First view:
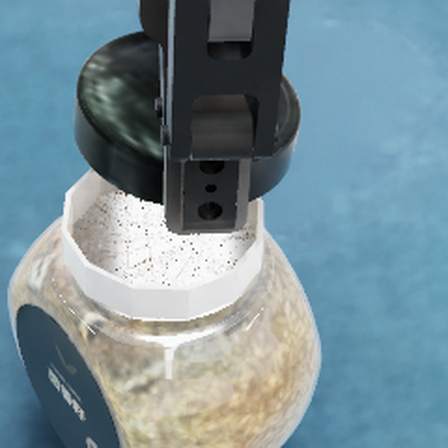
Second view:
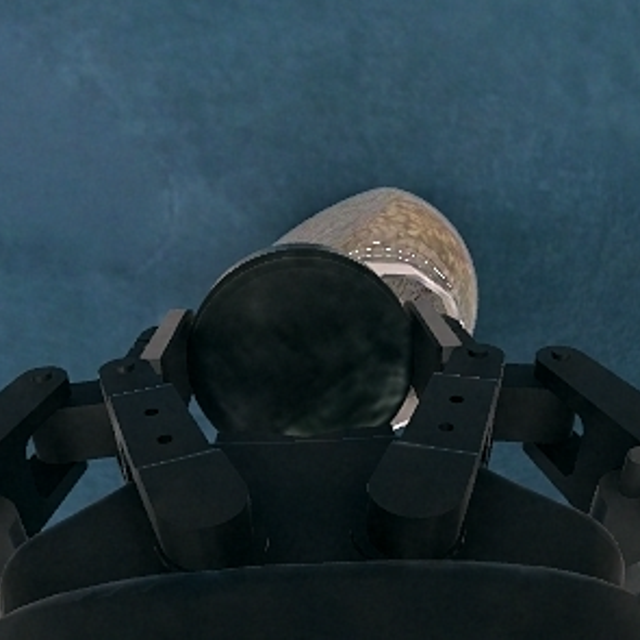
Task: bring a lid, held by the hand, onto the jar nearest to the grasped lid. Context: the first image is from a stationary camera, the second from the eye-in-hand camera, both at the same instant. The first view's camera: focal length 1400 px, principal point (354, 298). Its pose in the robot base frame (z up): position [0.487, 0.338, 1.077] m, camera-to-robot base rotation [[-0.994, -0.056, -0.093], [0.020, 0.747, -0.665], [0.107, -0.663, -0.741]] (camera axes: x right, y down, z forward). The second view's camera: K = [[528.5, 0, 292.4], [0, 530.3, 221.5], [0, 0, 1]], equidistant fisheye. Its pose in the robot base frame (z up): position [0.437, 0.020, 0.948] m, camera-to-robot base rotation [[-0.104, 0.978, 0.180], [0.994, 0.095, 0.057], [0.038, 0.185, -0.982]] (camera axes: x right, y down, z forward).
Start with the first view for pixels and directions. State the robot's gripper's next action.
Tilt the lid's tail end 6° left and 2° towards the camera, pivoting on its leading end. Move the lid 0.54 cm left and 2.67 cm towards the camera. Then guide it straight on.
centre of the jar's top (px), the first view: (163, 215)
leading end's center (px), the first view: (184, 135)
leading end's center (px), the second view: (300, 348)
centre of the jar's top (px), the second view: (383, 357)
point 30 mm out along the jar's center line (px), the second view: (405, 405)
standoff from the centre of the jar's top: 0.58 cm
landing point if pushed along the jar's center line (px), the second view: (299, 340)
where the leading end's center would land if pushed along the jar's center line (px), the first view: (184, 150)
